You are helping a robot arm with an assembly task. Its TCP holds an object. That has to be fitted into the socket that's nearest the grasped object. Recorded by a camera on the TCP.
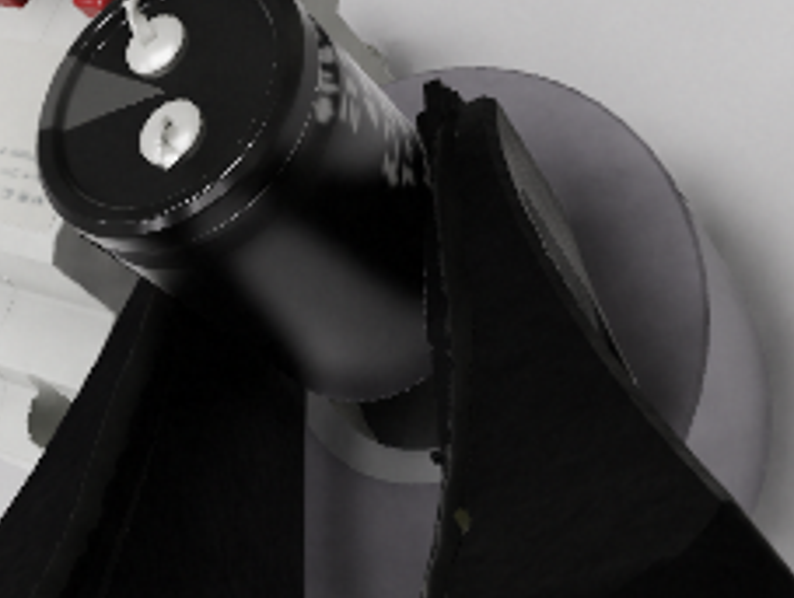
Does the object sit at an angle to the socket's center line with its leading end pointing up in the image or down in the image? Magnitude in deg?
2° down

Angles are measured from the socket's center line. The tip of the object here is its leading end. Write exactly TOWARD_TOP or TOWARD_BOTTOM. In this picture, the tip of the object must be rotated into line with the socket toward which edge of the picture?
TOWARD_TOP

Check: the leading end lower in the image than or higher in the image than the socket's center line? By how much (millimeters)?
1.7 mm lower

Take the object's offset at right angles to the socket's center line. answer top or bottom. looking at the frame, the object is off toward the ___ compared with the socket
bottom
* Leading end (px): (378, 276)
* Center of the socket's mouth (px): (426, 317)
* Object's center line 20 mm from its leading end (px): (291, 200)
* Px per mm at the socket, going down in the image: 8.2
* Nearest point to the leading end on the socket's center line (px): (365, 263)
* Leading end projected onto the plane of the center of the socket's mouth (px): (439, 329)
